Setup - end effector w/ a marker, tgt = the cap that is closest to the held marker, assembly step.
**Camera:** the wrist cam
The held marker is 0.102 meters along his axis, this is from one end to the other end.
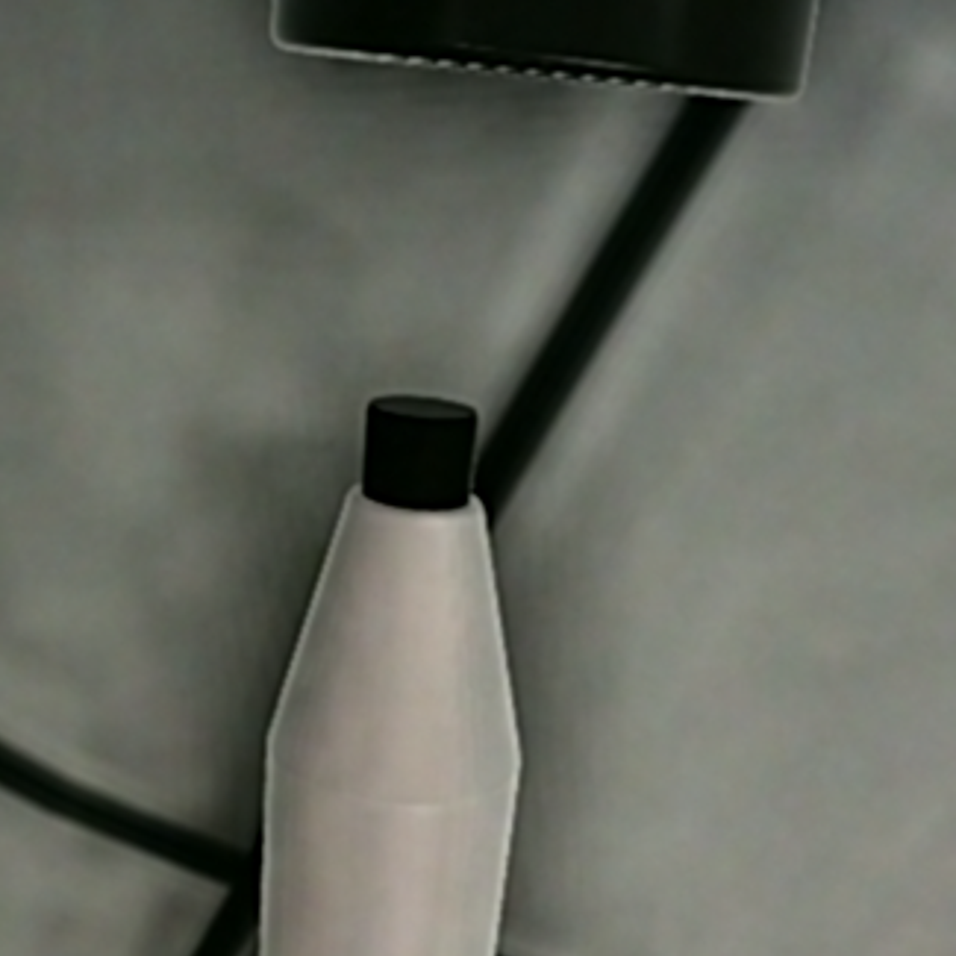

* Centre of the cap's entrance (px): (535, 75)
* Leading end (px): (423, 406)
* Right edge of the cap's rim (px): (703, 92)
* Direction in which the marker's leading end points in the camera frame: [0.09, -0.88, -0.47]
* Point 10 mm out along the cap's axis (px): (498, 412)
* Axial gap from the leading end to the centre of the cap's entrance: 10.4 mm
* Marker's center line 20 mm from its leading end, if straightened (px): (383, 890)
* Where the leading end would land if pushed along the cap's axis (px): (451, 66)
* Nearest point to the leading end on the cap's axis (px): (497, 424)
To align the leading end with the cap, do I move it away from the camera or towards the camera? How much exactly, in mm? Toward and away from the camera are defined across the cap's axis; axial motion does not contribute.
Hard to tell from this view: somewhere between 4.0 mm towards and 9.0 mm away. I'd look again from closer, or from another side.
